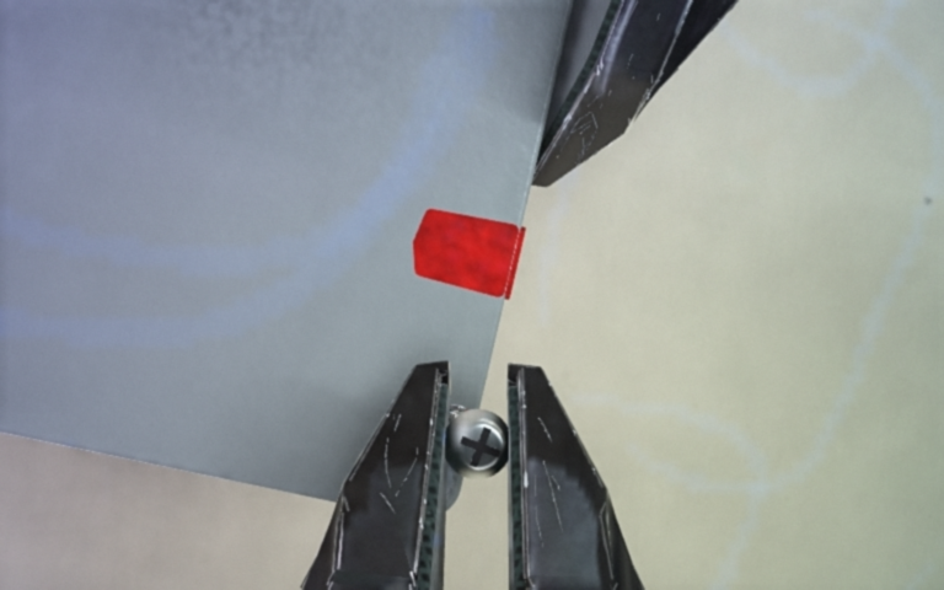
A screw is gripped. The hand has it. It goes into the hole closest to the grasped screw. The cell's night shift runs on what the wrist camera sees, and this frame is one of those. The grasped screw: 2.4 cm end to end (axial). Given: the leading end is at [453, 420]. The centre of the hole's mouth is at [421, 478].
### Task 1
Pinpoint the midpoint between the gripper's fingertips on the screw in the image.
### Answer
[478, 370]
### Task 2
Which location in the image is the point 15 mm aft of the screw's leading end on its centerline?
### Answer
[468, 435]
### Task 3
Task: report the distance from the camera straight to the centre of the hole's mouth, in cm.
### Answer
13.3 cm
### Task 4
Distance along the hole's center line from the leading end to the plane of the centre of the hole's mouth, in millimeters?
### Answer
Can't tell exactly when looking along the axis: about 0 to 6 mm. A look from the side would help.
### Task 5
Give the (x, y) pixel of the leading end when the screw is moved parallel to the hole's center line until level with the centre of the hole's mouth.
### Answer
[451, 419]
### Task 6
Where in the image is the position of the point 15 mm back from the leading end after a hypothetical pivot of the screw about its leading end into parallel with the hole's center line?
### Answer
[467, 436]
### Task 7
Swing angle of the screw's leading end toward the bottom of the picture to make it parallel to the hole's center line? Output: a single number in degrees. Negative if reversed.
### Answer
0
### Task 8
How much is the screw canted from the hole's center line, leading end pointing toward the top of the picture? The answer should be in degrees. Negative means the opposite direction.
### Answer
0
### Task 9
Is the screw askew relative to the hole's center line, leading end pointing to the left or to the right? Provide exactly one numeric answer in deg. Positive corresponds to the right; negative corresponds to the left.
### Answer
0
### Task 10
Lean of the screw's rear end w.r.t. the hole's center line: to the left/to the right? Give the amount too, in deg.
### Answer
0°
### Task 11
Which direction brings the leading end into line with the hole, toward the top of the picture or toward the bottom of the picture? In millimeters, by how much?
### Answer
7.4 mm down
